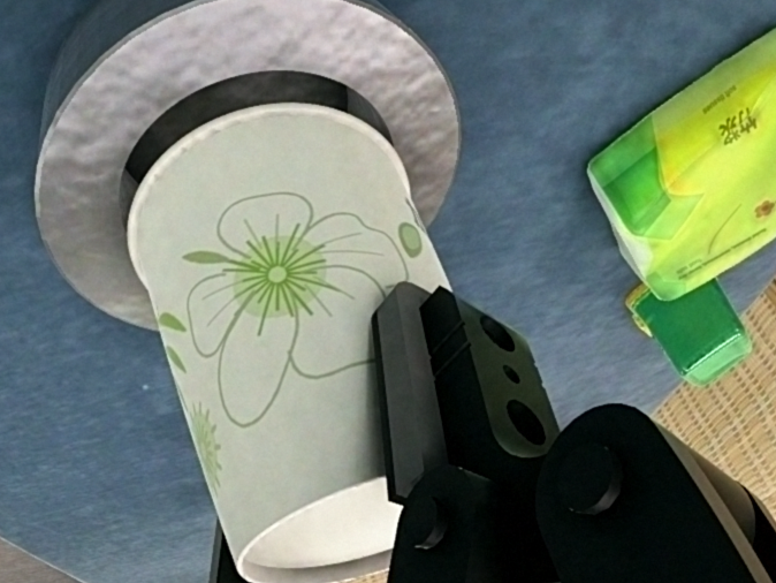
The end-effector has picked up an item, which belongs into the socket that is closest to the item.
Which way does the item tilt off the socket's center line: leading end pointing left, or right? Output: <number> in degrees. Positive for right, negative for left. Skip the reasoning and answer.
1

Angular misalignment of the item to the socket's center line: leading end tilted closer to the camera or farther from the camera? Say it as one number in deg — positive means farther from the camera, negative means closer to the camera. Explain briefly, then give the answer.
If it were straight, the item would be seen about 44° from end-on
It's seen about 40° from end-on
Its tail end leans 44 - 40 = 4° closer to the camera, so its leading end points farther from the camera
Answer: 4

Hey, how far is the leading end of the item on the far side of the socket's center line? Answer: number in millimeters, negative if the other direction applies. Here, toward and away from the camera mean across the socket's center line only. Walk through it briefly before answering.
Leading end at (271, 231), socket at (261, 198)
Gap along the axis ≈ 9.4 mm
Pushed straight in, it lands at (263, 209)
Its miss has a component of 10.7 px farther from the camera
Scale that way ≈ 2.72 px/mm
Offset = 10.7 / 2.72 = 3.9 mm
Answer: 3.9

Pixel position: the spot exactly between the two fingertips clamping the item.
(339, 434)

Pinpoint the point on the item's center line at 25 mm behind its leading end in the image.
(295, 296)

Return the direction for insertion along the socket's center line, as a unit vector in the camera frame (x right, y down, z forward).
[-0.29, -0.85, 0.45]

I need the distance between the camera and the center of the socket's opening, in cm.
15.4 cm

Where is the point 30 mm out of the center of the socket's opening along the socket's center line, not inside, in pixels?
(291, 276)

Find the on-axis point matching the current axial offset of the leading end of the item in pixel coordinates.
(269, 220)
